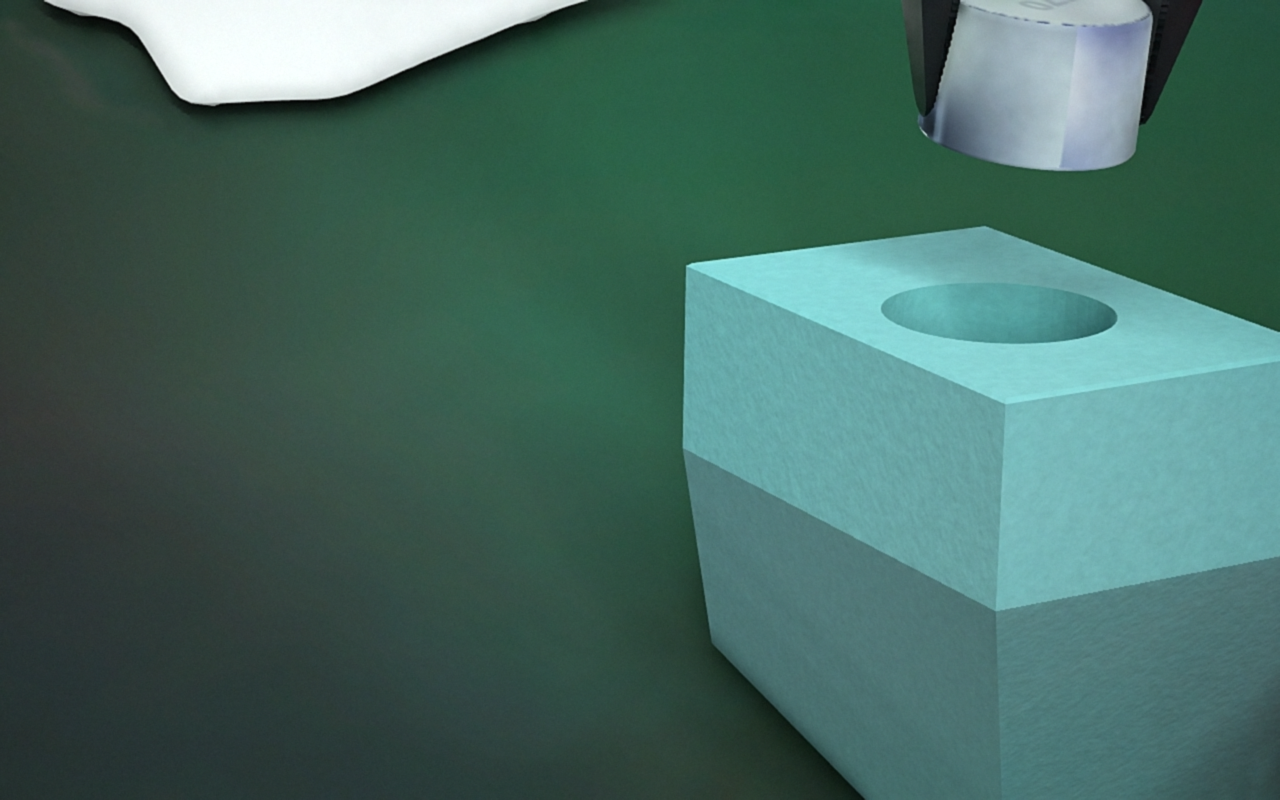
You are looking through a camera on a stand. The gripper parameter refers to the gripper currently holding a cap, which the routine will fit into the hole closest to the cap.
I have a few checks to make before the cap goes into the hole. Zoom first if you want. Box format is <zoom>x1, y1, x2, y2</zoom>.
<zoom>700, 0, 1280, 580</zoom>
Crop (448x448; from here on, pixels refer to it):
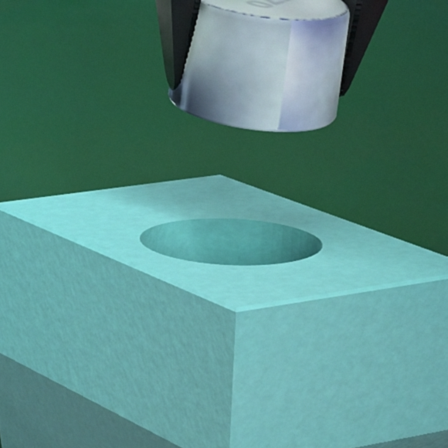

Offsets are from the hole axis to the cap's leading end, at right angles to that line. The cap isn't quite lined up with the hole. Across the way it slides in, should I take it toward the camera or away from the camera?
toward

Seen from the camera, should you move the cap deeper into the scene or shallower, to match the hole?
Shallower

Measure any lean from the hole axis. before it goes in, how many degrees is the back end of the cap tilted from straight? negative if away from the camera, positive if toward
+4°

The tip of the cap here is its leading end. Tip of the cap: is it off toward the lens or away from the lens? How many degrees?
Away from the lens, 4°

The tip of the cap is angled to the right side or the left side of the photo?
It is angled to the left side.

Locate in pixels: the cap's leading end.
(251, 106)

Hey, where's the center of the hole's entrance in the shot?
(230, 241)

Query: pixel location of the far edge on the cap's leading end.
(253, 84)

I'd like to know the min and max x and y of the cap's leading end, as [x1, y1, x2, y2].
[167, 81, 335, 132]

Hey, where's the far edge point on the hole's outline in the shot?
(232, 218)

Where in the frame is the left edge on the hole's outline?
(139, 237)

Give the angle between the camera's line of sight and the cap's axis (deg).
74°

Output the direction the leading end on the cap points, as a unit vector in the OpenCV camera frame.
[-0.10, 0.93, 0.36]

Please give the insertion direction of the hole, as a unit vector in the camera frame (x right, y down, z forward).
[-0.01, 0.96, 0.28]

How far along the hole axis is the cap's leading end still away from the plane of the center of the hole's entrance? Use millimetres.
24 mm

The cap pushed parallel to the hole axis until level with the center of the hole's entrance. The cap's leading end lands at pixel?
(245, 229)

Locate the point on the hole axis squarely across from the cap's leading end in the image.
(236, 115)

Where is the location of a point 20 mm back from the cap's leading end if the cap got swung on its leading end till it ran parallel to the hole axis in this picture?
(256, 2)
